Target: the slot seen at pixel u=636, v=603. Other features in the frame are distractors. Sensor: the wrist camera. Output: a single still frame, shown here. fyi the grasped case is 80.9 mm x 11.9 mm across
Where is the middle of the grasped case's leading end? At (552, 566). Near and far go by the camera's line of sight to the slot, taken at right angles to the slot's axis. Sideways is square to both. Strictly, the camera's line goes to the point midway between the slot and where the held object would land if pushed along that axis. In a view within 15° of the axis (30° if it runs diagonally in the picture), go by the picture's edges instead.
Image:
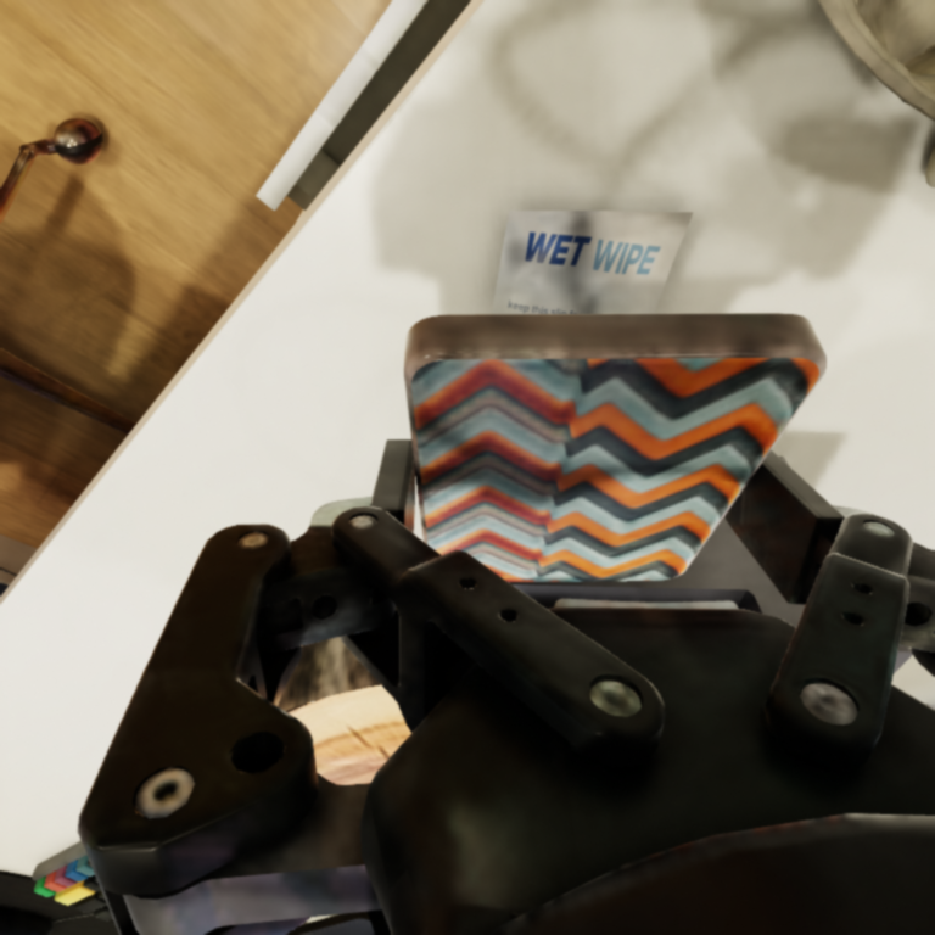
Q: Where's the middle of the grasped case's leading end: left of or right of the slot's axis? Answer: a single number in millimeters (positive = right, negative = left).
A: -28.5
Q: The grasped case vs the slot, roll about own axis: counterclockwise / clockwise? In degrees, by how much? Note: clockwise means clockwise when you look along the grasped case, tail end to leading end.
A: 1° clockwise
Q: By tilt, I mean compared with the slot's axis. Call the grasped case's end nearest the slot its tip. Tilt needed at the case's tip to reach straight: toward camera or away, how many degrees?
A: Toward, 16°
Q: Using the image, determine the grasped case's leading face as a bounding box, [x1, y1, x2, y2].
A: [436, 548, 671, 584]
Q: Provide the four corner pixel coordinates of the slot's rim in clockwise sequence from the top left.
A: (508, 584), (751, 589), (766, 622), (512, 617)
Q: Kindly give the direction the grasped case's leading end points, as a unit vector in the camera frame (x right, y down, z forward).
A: [-0.01, 0.56, 0.83]
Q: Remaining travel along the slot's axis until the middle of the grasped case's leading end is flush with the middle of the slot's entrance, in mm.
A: 5.5 mm
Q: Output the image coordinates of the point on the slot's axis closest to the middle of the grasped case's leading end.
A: (640, 592)
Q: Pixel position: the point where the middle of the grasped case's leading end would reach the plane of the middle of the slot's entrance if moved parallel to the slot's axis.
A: (549, 577)
